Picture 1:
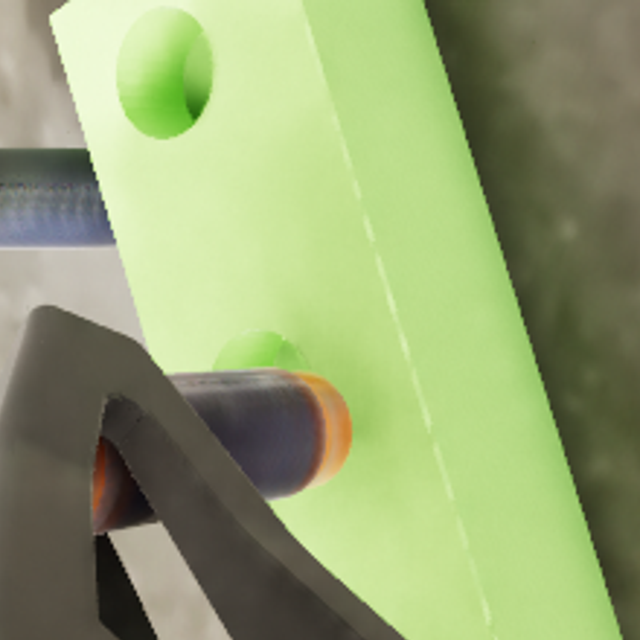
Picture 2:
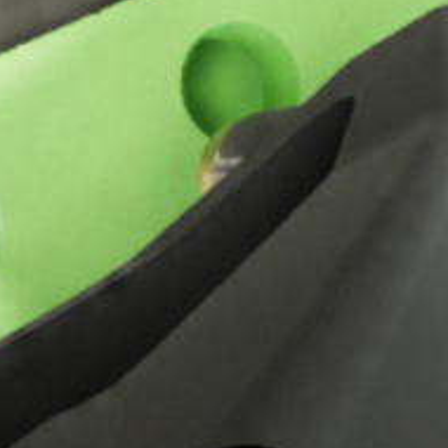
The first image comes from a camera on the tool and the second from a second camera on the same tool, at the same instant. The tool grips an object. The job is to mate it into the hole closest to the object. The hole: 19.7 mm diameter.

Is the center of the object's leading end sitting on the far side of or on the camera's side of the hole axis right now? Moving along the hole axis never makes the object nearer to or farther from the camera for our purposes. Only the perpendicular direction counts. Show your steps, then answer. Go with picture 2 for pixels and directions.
Picture 2: leading end at (250, 175), hole at (241, 84)
Picture 1: leading end at (304, 429), hole at (260, 394)
Let g be the gap along the axis, d the offset away from picture 2's camera, and s the offset downward in picture 2
s ≈ 13.7 mm
In picture 2 it looks -2.7 mm out along the axis: 0.35 g + 0.93 d - 0.14 s = -2.7
In picture 1 it looks -5.2 mm out along the axis: 0.61 g - 0.12 d - 0.78 s = -5.2
Solving: g = 8.2 mm, d = -3.9 mm
So: Camera's side
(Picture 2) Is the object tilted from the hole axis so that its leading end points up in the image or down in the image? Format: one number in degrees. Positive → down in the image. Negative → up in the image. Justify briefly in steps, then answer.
Leading end at (250, 175)
10 mm back along its center line: (280, 175)
If it were straight, that would be at (276, 175)
The difference has a component of 1.7 px down in the image
At about 7.43 px/mm, that's 1.7 / 7.43 = 0.2 mm
Its tail end leans asin(0.2 / 10) = 1° that way, so its leading end points up in the image
So: -1
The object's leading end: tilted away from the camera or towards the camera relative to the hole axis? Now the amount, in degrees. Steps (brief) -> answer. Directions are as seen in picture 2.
Leading end at (250, 175)
10 mm back along its center line: (280, 175)
If it were straight, that would be at (276, 175)
The difference has a component of 4.2 px away from the camera
At about 6.98 px/mm, that's 4.2 / 6.98 = 0.6 mm
Its tail end leans asin(0.6 / 10) = 3° that way, so its leading end points towards the camera
So: Towards, 3°
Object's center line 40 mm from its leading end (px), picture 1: (115, 453)
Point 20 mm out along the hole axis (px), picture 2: (291, 69)
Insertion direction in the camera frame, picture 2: [-0.33, 0.19, 0.92]
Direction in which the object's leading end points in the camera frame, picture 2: [-0.39, 0.17, 0.90]
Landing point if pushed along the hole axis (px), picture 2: (232, 175)
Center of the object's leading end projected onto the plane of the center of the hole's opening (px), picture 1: (337, 422)
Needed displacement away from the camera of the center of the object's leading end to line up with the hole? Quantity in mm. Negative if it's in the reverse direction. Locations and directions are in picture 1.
12.8
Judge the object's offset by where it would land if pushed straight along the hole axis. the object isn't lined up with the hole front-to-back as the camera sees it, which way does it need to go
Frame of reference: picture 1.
back, away from the camera
